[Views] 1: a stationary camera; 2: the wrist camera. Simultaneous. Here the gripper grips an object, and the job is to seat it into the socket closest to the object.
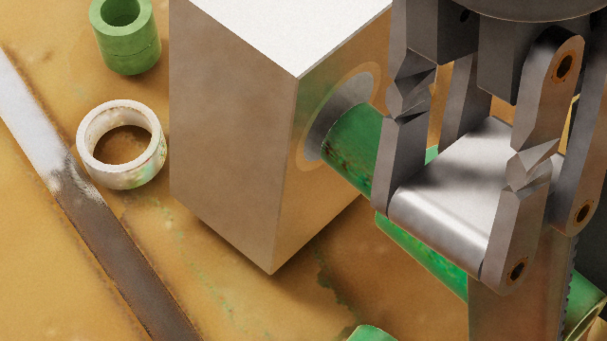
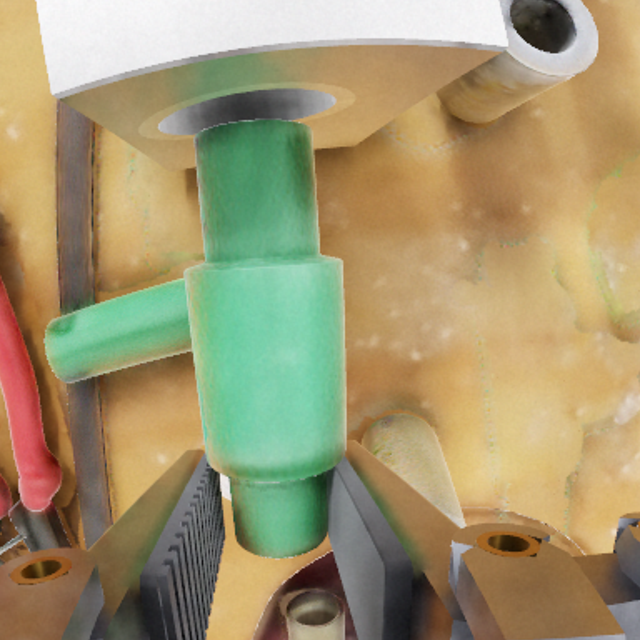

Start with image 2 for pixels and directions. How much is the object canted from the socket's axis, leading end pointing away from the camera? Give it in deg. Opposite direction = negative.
+1

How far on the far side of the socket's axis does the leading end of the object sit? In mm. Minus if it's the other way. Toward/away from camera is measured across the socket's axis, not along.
+4.3
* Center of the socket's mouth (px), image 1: x=339, y=117
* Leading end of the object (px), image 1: x=345, y=131
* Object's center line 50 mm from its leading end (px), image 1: x=486, y=248
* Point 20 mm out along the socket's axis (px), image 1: x=397, y=159
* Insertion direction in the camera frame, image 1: [-0.75, -0.57, 0.34]
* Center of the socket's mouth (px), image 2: x=247, y=113
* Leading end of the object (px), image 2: x=252, y=131
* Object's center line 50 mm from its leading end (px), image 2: x=272, y=398
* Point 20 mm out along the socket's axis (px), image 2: x=266, y=224
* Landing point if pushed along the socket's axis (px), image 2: x=250, y=117
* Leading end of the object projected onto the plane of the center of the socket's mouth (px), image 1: x=338, y=126

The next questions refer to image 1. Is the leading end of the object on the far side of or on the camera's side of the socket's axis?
Far side

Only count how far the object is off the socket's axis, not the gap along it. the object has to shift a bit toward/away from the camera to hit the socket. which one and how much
toward, 3.8 mm
